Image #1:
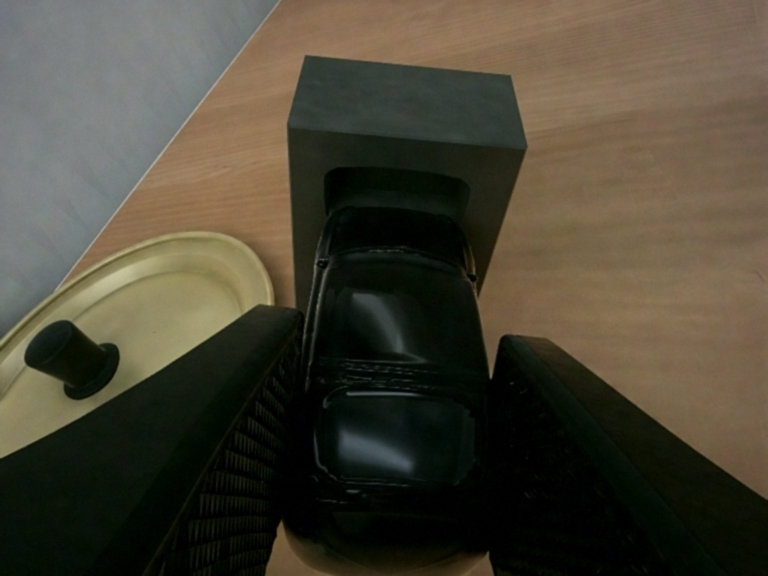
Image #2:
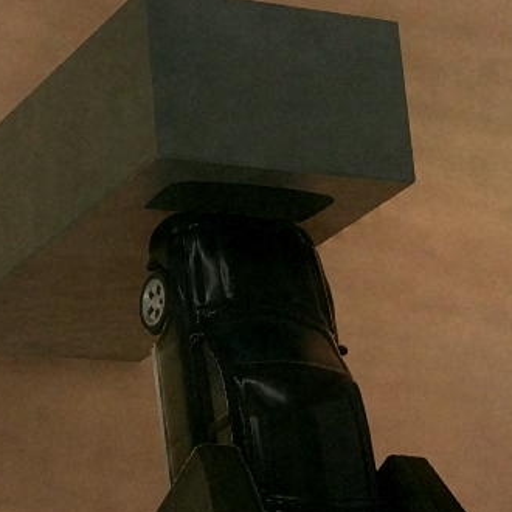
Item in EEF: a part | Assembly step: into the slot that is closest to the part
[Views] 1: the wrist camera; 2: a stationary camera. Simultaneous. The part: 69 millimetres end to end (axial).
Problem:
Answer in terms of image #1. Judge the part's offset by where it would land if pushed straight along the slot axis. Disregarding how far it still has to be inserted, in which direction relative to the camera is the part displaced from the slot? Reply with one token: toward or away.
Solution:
away
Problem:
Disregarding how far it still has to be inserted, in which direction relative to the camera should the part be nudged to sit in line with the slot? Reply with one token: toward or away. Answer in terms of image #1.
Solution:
toward
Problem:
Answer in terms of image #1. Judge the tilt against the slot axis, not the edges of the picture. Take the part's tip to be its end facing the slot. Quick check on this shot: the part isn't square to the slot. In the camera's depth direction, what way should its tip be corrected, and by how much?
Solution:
Toward the camera, 5°
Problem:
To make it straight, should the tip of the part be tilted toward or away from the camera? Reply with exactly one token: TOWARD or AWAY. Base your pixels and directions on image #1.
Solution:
TOWARD
